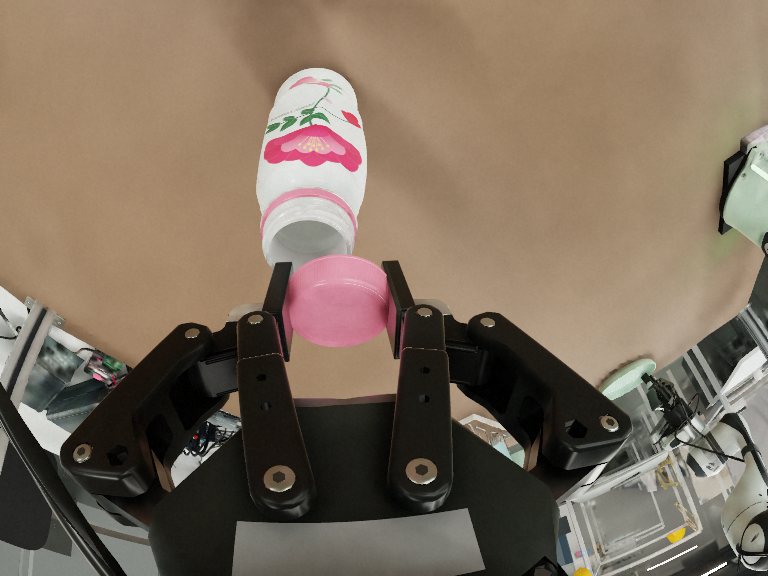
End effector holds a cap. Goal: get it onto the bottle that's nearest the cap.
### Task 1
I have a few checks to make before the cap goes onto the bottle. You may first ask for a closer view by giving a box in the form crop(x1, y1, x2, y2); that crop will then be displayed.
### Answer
crop(170, 140, 440, 410)
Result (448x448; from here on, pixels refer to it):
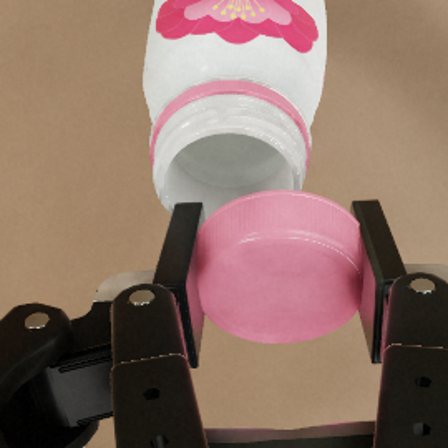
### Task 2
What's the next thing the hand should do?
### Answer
Move the cap 12 mm left and 11 mm closer to the camera. Then guide it straight on.
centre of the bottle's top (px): (229, 186)
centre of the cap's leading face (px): (280, 256)
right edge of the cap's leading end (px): (366, 254)
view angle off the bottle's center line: 40°
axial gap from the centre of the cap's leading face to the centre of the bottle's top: 13 mm
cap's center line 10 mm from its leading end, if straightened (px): (282, 288)
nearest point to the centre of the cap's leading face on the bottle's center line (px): (228, 224)
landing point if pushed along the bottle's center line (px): (277, 218)
